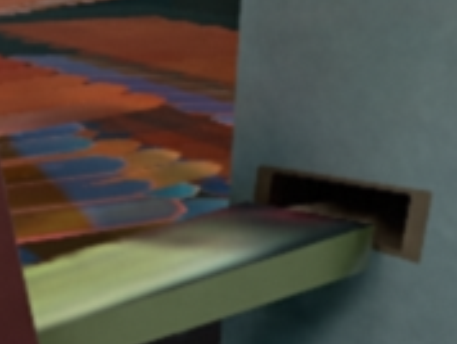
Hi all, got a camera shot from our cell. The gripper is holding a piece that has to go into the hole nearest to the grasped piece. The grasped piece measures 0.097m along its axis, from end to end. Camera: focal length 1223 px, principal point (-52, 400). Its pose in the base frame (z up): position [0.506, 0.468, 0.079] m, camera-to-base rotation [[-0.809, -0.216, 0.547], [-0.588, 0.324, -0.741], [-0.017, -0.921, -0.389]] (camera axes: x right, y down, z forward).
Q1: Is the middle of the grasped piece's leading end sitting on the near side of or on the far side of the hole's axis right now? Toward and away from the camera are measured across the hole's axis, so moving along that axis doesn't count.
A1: Far side

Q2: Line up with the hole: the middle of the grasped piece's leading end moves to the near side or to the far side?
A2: Near side

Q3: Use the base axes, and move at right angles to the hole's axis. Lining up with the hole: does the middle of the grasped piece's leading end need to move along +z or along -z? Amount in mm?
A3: +z, 3 mm

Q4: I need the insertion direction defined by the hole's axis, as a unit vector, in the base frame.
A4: [-0.47, -0.88, 0.00]

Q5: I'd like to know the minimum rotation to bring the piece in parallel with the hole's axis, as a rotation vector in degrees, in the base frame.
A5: [6, -3, 0]

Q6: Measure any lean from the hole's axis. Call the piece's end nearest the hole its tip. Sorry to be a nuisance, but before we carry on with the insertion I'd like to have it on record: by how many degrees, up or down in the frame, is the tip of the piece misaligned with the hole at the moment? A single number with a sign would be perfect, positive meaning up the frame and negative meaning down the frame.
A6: +6.4°

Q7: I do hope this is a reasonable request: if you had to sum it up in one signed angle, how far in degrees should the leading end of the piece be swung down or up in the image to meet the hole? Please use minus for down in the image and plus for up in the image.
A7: -6.4°

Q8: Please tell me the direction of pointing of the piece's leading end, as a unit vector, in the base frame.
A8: [-0.46, -0.88, 0.12]

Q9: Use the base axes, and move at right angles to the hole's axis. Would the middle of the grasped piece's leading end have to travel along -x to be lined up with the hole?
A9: Yes
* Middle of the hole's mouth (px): (333, 203)
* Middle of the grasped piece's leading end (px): (308, 227)
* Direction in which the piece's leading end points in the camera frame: [0.89, -0.29, 0.35]
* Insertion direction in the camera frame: [0.90, -0.18, 0.40]
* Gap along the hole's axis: 1 mm
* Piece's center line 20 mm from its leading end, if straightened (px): (143, 255)
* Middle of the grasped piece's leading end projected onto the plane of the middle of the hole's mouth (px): (319, 226)
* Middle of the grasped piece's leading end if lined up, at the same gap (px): (322, 205)
